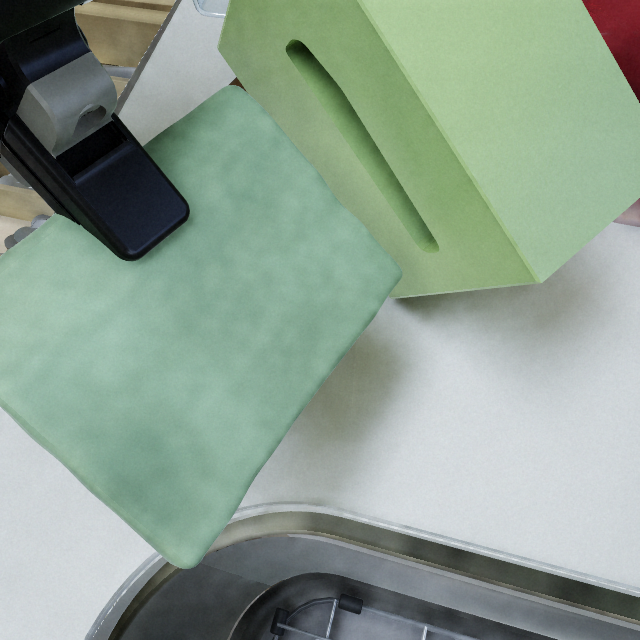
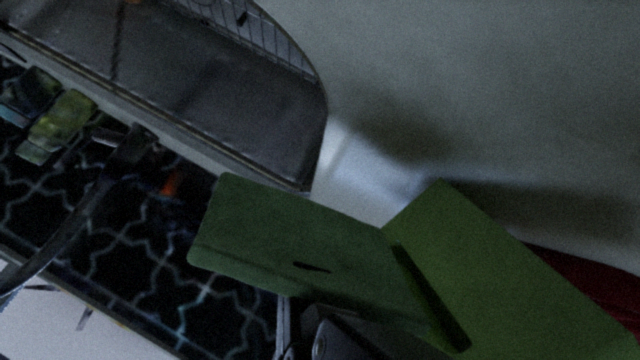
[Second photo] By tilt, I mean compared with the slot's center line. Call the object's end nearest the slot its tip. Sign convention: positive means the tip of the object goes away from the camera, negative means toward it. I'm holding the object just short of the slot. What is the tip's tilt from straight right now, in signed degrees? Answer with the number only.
-15
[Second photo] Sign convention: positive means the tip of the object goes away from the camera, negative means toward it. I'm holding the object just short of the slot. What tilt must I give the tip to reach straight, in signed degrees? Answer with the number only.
15
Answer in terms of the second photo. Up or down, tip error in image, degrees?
Up 16°
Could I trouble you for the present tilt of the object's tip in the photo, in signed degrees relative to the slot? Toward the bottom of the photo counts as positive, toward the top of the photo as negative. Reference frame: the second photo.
-16°
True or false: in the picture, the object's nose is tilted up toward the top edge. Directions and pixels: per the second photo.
True
